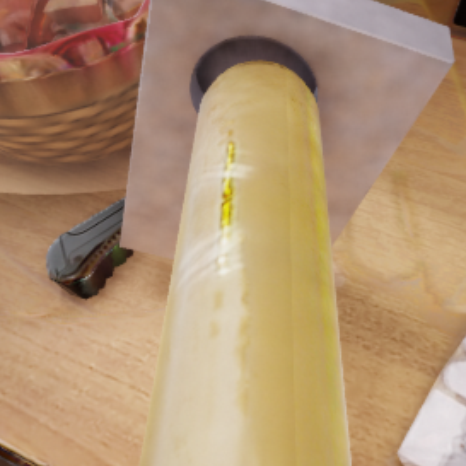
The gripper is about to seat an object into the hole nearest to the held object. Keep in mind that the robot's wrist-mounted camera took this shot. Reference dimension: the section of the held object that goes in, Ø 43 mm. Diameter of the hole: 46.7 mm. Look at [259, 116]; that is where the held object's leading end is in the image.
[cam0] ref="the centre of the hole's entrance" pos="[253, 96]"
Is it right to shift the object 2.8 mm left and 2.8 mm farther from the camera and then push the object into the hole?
Not yet. That move goes the wrong way. Swing the object's back end 2.4° left and 8.9° farther from the camera, pivoting on its leading end. Move the object 2.8 mm left and 2.8 mm closer to the camera. Then slide it straight in.
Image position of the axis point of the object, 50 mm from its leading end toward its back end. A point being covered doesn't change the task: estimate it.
[255, 203]
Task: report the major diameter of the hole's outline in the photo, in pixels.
129 px
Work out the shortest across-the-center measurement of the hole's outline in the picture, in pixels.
110 px
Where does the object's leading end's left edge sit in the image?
[203, 109]
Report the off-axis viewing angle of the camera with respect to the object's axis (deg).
30.0°
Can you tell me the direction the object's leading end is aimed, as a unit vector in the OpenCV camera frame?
[0.03, -0.77, 0.64]
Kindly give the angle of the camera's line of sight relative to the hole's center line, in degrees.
37.1°
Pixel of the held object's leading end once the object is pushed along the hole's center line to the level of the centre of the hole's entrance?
[260, 104]
